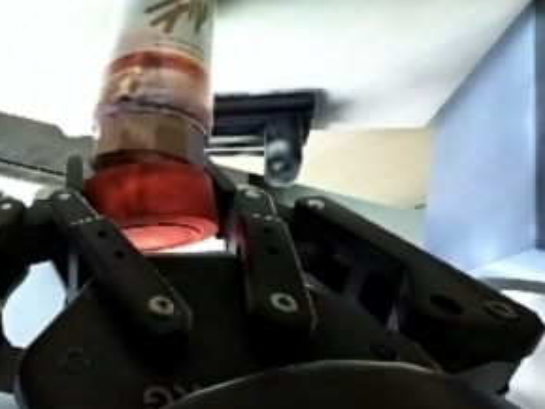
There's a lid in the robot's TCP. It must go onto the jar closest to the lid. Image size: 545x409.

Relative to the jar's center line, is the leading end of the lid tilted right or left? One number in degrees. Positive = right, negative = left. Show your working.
Leading end at (143, 190)
20 mm back along its center line: (148, 237)
If it were straight, that would be at (137, 237)
The difference has a component of 11.0 px right
At about 2.57 px/mm, that's 11.0 / 2.57 = 4.3 mm
Its rear end leans asin(4.3 / 20) = 12° that way, so its leading end points left
=> -12

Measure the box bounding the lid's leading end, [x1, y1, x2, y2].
[77, 161, 211, 212]

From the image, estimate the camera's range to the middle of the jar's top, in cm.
15.6 cm

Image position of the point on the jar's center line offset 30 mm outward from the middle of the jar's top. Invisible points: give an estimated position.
(136, 245)

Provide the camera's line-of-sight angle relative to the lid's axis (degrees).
68°

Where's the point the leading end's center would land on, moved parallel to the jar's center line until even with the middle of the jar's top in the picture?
(144, 175)
